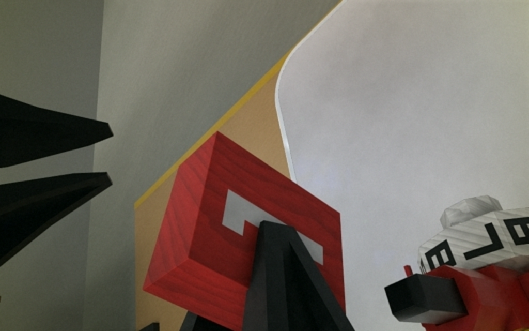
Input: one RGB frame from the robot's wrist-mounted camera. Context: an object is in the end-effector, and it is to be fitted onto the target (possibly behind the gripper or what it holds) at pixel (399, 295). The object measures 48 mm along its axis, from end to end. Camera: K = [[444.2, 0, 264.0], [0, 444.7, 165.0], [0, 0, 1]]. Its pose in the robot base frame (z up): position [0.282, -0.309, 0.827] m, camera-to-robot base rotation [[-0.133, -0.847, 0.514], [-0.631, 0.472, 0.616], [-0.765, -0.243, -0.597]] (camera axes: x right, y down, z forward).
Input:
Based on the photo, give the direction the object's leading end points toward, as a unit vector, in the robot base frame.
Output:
[-0.31, 0.02, -0.95]
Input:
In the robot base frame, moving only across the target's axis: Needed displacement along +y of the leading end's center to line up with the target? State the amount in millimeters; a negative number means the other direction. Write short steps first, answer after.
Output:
Move toward the bottom of the picture ≈ 1.6 mm, along [-0.92, 0.38, 0.00]
Move to the far side ≈ -7.9 mm, along [0.38, 0.92, 0.00]
y: 1.6 × 0.38 + -7.9 × 0.92 = -6.7 mm
Final answer: -6.7
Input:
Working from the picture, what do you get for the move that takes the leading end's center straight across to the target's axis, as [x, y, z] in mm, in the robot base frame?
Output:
[-4.5, -6.7, 0.0]
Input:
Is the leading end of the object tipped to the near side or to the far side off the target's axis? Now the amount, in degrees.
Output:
6° to the near side
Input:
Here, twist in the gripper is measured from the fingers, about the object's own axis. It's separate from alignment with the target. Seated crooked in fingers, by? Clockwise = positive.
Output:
-5°
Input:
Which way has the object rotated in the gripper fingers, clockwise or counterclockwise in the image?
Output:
Counterclockwise
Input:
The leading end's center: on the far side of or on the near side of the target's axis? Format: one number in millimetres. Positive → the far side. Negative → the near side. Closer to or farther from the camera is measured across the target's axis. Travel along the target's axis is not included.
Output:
7.9
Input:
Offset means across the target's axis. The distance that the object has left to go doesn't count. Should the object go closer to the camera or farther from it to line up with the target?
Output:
Closer
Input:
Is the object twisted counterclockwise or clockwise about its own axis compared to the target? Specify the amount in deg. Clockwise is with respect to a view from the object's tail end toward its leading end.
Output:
5° counterclockwise
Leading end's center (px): [319, 280]
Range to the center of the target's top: 15.2 cm
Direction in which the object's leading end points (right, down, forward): [0.75, 0.50, 0.42]
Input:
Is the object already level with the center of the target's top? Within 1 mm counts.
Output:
No
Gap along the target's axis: 28.1 mm
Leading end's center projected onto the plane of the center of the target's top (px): [378, 288]
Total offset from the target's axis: 8.1 mm
